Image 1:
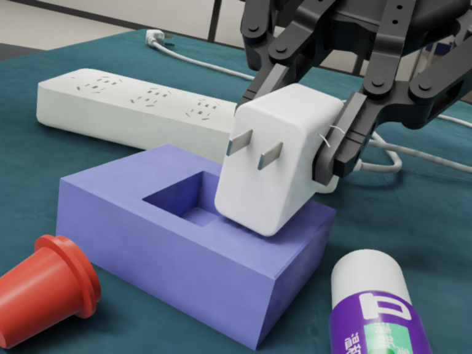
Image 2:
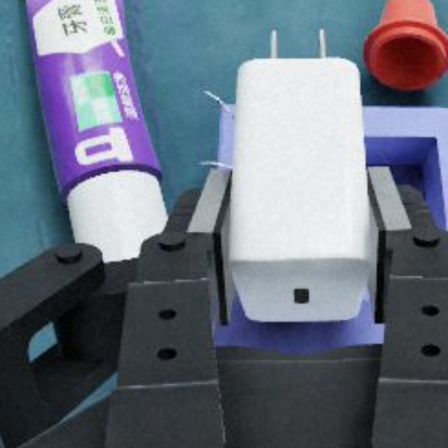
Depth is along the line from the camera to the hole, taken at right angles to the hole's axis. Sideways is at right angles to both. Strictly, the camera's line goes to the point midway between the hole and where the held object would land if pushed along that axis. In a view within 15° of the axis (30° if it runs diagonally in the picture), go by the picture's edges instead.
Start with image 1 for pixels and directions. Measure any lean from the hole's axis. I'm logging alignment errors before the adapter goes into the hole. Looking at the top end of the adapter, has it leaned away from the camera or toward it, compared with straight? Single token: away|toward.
toward

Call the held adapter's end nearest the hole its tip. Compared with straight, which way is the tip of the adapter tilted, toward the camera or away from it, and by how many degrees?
Away from the camera, 5°

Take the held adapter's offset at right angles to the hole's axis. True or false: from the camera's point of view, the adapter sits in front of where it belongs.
True

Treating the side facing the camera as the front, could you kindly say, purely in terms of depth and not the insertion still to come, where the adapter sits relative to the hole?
In front of it

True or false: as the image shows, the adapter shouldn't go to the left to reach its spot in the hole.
False
